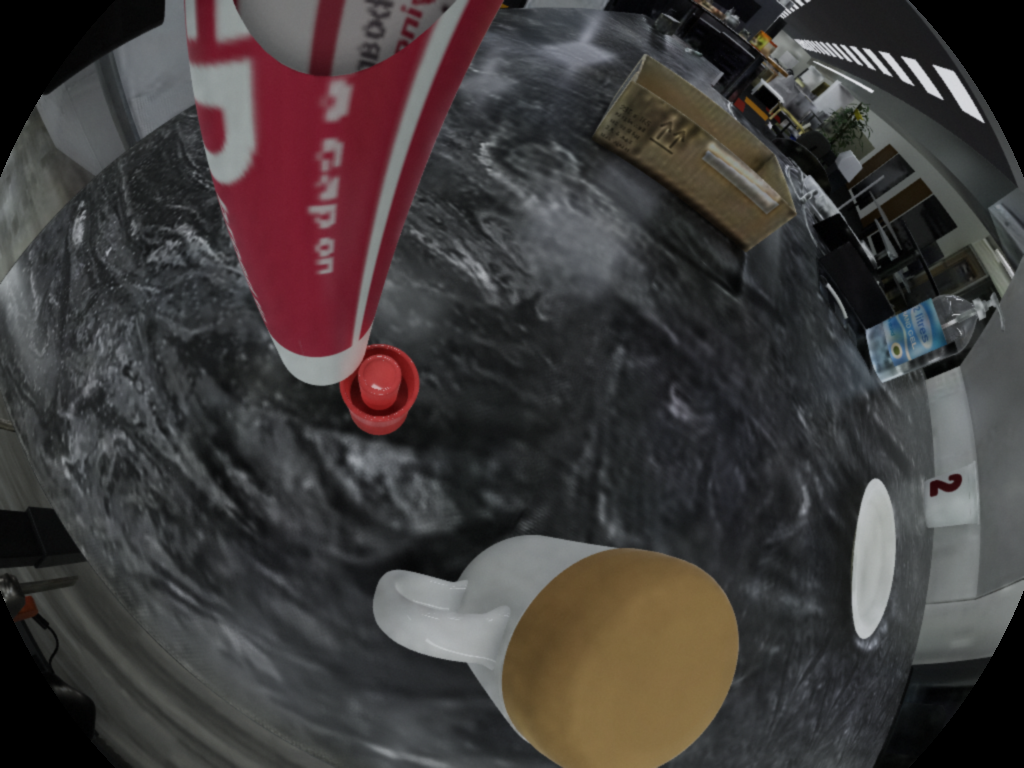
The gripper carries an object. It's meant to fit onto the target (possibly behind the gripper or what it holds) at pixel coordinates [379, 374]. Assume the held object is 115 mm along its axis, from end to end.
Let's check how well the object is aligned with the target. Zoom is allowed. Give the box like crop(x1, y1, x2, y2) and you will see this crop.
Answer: crop(230, 230, 450, 450)
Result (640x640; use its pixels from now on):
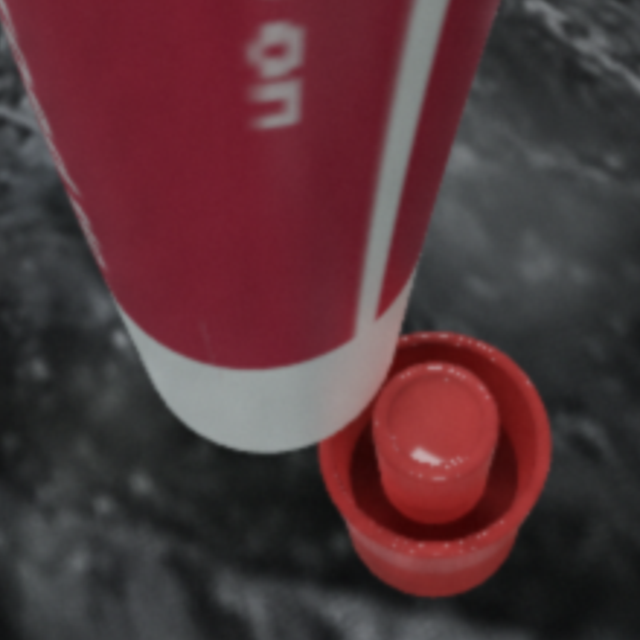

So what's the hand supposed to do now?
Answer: Swing the object's tail end 4 degrees left and 6 degrees to the far side, pivoting on its bottom. Move the object 11 mm right and 4 mm to the near side. Then push it straight on.
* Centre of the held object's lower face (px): (269, 325)
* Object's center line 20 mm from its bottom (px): (259, 192)
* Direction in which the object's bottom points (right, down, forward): [-0.43, 0.22, 0.88]
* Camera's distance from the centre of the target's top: 8.4 cm
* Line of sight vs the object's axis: 19 degrees

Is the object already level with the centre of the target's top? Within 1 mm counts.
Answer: No
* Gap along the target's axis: 12 mm
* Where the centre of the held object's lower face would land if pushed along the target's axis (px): (289, 391)
